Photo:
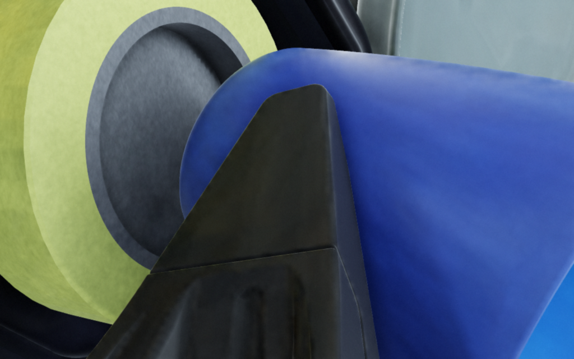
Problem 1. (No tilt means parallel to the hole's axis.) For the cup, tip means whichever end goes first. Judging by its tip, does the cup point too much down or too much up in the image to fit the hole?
up
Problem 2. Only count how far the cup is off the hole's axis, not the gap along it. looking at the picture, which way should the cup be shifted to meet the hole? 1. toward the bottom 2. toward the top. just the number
2
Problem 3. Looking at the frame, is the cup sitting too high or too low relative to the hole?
Too low
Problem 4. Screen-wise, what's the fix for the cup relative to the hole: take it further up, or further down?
Take it further up on the screen.
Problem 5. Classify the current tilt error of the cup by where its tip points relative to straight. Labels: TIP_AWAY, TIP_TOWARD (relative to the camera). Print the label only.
TIP_AWAY
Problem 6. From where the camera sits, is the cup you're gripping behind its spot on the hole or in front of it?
Behind
